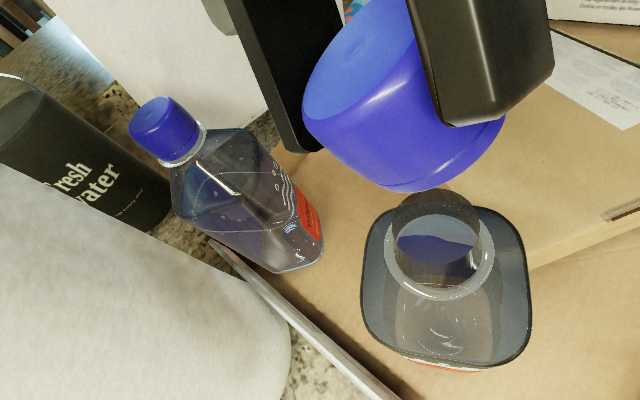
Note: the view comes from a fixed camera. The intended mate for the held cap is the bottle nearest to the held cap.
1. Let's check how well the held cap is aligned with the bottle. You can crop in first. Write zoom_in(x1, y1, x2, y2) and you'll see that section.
zoom_in(180, 0, 560, 380)
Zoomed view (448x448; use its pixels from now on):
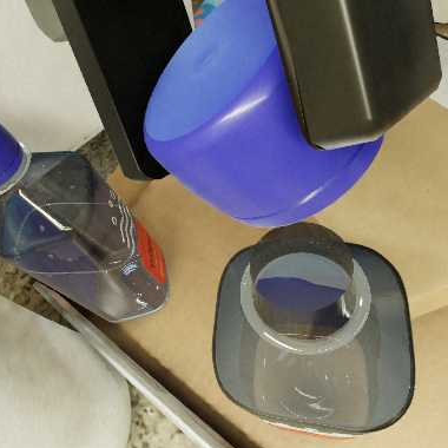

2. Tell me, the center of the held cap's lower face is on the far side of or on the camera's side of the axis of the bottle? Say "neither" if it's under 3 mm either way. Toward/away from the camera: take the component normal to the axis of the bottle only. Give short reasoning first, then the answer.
Bottom at (293, 152), bottle at (298, 264)
Gap along the axis ≈ 32.0 mm
Pushed straight on, it lands at (299, 241)
Its miss has a component of 22.7 px away from the camera
Scale that way ≈ 3.83 px/mm
Offset = 22.7 / 3.83 = 5.9 mm
So: far side

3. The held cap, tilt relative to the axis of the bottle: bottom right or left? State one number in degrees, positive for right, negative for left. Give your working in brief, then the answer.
Bottom at (293, 152)
20 mm back along its center line: (216, 69)
If it were straight, that would be at (285, 42)
The difference has a component of 73.4 px left
At about 8.12 px/mm, that's 73.4 / 8.12 = 9.0 mm
Its tail end leans asin(9.0 / 20) = 27° that way, so its bottom points right
So: +27

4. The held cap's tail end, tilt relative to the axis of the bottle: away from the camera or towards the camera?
away
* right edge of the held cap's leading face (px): (390, 104)
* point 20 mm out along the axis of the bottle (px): (295, 219)
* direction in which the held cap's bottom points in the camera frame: [0.72, 0.43, 0.55]
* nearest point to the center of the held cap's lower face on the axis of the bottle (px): (292, 181)
